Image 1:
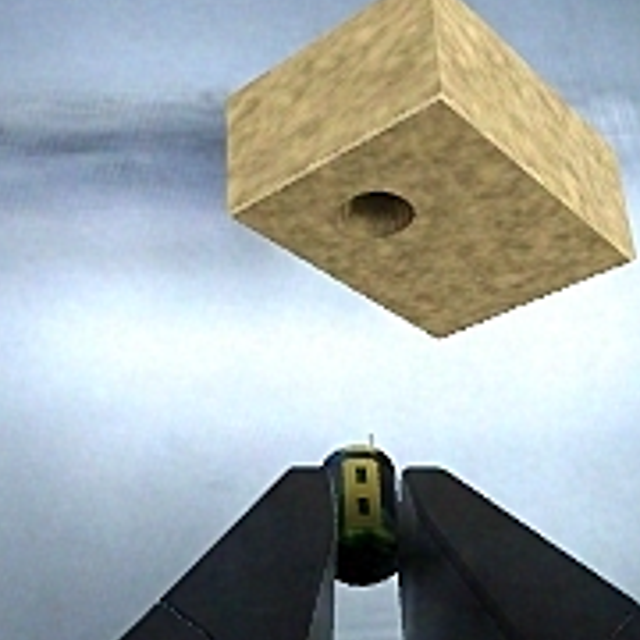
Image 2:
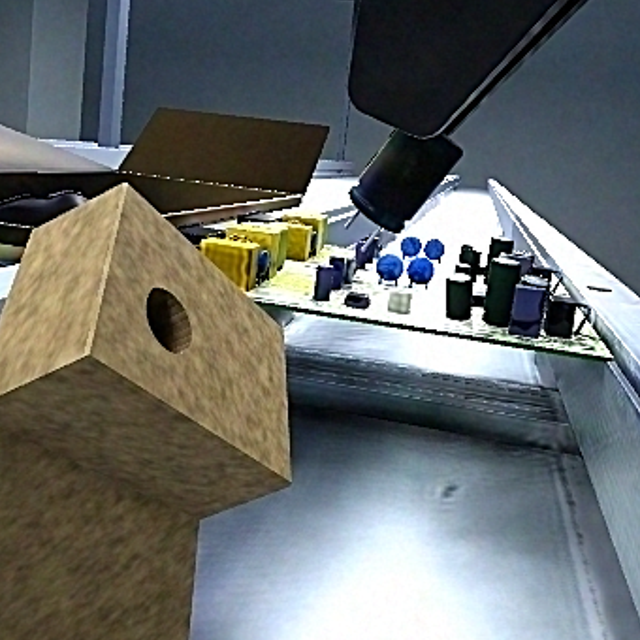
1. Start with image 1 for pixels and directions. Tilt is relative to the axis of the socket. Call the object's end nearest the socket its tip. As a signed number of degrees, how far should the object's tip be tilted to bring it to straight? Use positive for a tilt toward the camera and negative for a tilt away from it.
+26°
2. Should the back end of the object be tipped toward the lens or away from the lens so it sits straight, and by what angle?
Away from the lens, 26°
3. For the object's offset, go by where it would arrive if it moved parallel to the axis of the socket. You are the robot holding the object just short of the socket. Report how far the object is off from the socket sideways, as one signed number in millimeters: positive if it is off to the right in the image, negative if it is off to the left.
-4.0 mm
